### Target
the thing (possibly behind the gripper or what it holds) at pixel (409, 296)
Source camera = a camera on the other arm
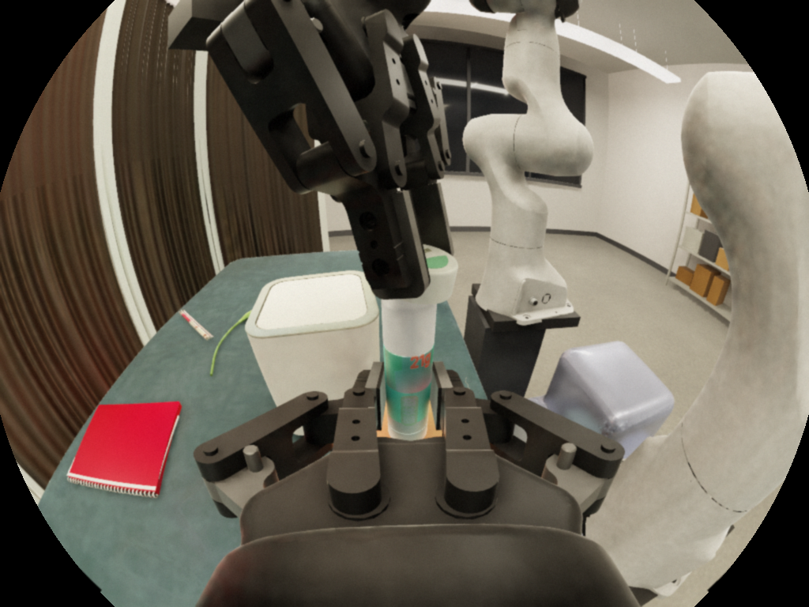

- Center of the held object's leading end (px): [416, 284]
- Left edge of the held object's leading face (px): [380, 279]
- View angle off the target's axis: 63 degrees
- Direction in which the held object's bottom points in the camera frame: [-0.15, 0.83, 0.53]
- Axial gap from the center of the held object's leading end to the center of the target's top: 4.2 mm
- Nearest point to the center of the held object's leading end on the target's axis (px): [409, 287]
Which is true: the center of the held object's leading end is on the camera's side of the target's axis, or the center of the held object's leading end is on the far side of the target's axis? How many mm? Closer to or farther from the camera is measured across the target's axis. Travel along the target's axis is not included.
Far side, 2.7 mm
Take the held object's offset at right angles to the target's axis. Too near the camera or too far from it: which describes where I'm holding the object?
Too far from it.
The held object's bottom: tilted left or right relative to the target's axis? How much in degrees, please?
Left, 9 degrees
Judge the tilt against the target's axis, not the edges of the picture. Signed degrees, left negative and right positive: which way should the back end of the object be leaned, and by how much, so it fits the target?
-9°
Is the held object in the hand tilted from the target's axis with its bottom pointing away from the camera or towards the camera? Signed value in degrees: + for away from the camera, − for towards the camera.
4
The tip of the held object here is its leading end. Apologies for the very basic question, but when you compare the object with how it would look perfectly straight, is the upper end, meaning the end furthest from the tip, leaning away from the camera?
No
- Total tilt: 10 degrees
